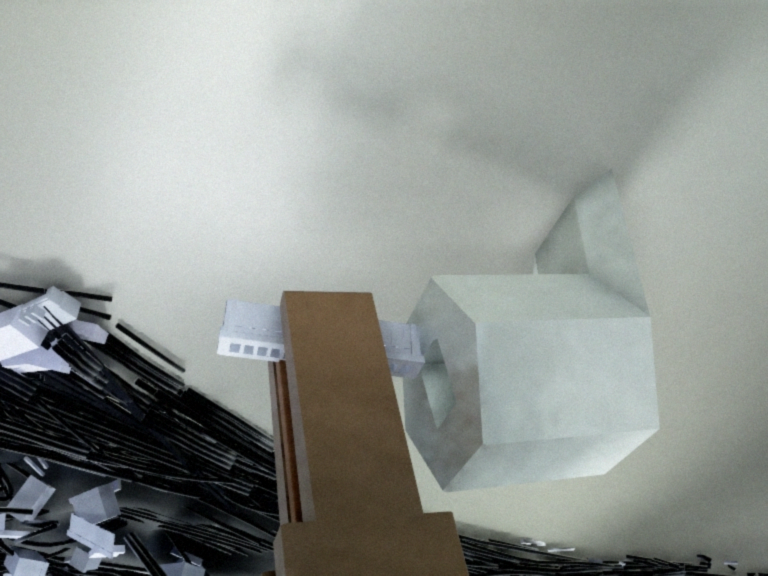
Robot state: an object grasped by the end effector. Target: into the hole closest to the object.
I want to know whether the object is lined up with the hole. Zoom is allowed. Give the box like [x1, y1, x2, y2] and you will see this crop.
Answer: [140, 180, 460, 500]
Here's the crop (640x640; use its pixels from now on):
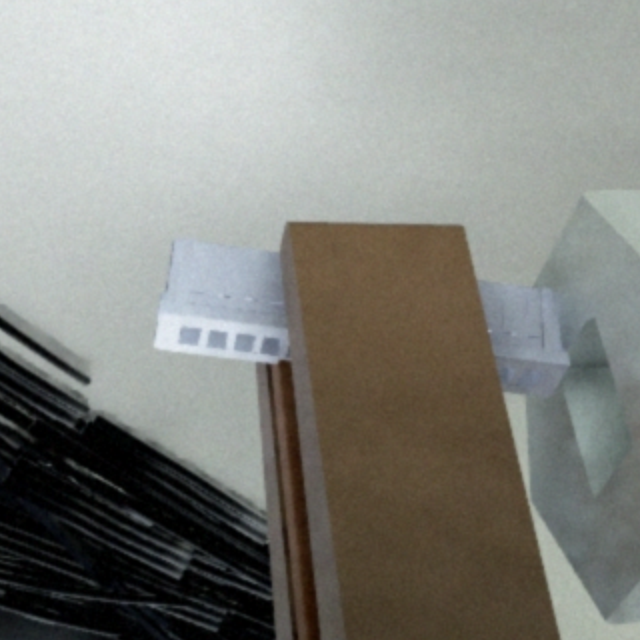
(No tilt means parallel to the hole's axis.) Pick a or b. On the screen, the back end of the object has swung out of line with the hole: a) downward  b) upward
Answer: b
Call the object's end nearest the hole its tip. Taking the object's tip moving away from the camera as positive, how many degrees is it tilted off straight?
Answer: -7°
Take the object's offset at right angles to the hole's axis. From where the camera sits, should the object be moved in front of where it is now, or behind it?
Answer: in front
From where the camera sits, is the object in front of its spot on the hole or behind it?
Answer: behind
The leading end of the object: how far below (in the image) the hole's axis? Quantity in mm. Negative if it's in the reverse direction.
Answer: -5
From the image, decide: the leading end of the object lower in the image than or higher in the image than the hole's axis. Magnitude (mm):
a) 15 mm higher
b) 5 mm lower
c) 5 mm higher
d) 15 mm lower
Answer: c
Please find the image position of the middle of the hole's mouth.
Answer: [593, 405]
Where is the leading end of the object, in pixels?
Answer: [559, 342]
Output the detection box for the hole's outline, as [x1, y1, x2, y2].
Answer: [557, 309, 633, 500]
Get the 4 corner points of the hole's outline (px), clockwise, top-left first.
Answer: [593, 309], [633, 445], [593, 500], [557, 369]
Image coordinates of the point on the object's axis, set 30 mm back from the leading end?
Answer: [176, 291]
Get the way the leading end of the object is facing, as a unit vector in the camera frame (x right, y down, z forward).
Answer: [0.97, 0.14, 0.21]
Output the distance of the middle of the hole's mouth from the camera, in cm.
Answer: 11.8 cm
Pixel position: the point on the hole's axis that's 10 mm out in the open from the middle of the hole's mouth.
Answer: [469, 412]
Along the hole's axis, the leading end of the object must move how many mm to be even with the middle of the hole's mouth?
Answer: 0 mm
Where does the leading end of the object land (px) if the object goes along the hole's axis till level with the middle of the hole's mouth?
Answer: [564, 341]
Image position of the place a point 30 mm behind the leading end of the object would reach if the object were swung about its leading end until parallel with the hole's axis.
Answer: [177, 358]
